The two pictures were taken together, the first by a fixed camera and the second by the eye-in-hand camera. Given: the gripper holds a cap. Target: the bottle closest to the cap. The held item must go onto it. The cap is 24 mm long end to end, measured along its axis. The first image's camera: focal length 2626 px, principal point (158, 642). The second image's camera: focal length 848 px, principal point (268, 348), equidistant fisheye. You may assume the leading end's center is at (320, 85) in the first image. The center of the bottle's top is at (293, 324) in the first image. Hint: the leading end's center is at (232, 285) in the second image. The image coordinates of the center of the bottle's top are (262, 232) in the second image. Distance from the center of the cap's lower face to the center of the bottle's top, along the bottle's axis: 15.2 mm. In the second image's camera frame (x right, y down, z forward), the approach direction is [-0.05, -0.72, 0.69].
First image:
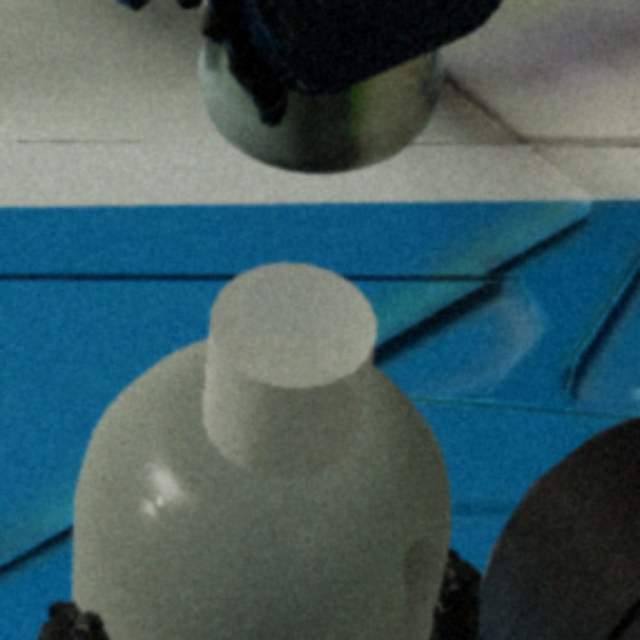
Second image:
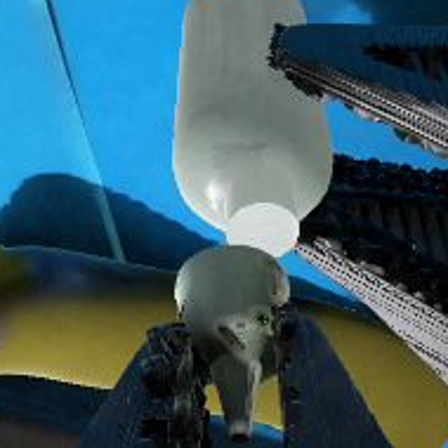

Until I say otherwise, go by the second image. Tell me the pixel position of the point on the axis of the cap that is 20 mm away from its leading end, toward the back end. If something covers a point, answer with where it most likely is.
(237, 410)
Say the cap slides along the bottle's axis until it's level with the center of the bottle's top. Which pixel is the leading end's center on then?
(229, 214)
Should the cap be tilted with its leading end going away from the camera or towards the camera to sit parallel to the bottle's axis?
away
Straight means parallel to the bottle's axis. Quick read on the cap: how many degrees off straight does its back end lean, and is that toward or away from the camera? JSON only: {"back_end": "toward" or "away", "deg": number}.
{"back_end": "away", "deg": 4}
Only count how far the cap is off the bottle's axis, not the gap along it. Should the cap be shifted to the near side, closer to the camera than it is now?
No
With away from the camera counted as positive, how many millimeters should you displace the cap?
3.7 mm
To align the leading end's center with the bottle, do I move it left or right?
right
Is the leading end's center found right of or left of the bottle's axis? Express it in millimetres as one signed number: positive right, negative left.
-4.6
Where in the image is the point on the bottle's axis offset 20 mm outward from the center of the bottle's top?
(270, 328)
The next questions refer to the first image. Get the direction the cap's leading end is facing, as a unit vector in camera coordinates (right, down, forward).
[0.03, 0.54, 0.84]
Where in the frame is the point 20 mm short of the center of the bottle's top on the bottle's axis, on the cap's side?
(319, 93)
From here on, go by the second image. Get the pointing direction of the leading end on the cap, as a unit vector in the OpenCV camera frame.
[-0.06, -0.77, 0.63]
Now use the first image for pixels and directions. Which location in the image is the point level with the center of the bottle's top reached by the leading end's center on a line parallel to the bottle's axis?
(300, 258)
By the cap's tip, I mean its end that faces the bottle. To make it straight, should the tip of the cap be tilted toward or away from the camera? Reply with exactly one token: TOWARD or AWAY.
TOWARD
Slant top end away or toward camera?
away
